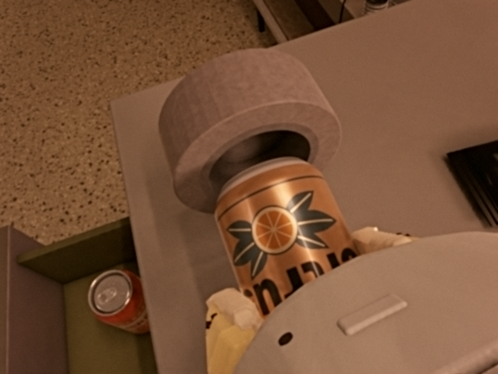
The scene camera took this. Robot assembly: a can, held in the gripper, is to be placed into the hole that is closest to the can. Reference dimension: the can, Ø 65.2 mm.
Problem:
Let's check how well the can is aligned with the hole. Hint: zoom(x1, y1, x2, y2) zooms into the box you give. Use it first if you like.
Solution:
zoom(80, 50, 360, 330)
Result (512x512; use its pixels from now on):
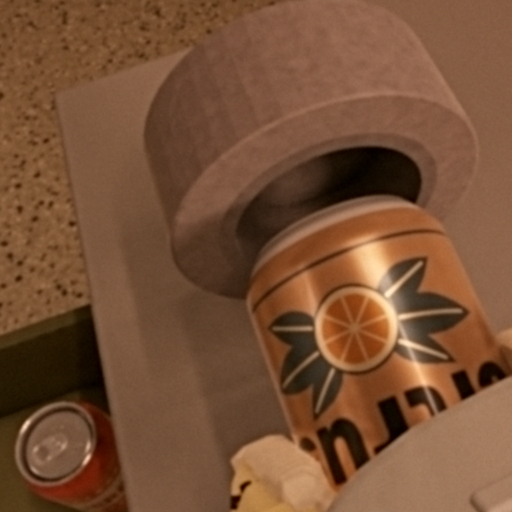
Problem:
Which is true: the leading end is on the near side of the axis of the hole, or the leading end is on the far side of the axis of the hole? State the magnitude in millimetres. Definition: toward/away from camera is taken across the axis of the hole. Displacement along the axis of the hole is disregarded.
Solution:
Near side, 6.8 mm
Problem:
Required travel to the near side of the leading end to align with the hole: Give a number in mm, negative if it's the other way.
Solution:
-6.8
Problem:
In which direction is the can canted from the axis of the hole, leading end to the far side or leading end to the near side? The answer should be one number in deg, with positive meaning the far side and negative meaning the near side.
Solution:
-10
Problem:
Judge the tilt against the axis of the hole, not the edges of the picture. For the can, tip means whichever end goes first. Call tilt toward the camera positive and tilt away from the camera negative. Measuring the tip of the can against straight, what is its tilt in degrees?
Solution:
+10°
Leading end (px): (332, 238)
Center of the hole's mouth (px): (330, 215)
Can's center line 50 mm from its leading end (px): (394, 387)
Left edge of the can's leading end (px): (255, 271)
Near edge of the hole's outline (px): (307, 160)
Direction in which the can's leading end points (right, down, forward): [-0.35, -0.87, 0.34]
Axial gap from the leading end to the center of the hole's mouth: 12.6 mm
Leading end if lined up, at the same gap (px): (343, 245)
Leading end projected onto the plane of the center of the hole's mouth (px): (319, 208)
